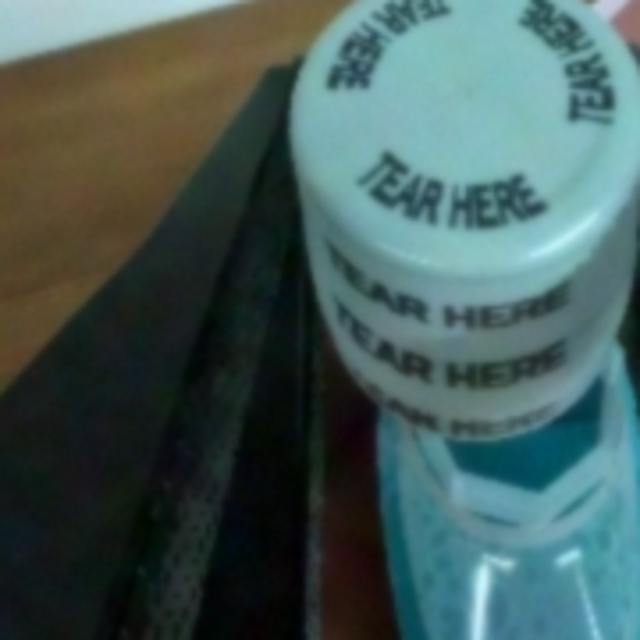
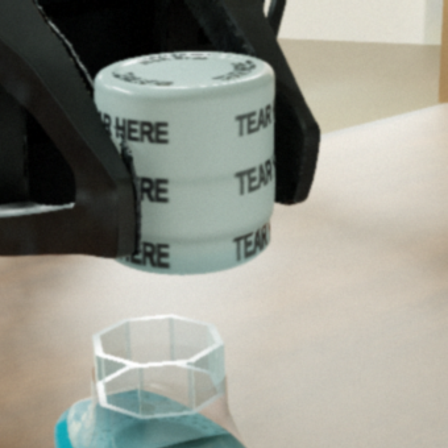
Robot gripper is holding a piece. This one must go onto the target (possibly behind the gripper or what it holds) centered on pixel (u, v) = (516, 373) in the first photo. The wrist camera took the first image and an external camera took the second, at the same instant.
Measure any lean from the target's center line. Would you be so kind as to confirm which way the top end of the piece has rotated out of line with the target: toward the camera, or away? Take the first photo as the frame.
Away
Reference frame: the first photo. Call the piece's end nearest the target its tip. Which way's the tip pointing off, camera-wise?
Toward the camera.
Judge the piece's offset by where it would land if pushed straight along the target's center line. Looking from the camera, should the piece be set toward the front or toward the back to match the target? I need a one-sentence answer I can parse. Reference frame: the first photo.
It should be set toward the front.
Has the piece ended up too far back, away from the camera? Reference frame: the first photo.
Yes
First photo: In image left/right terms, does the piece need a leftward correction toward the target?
No
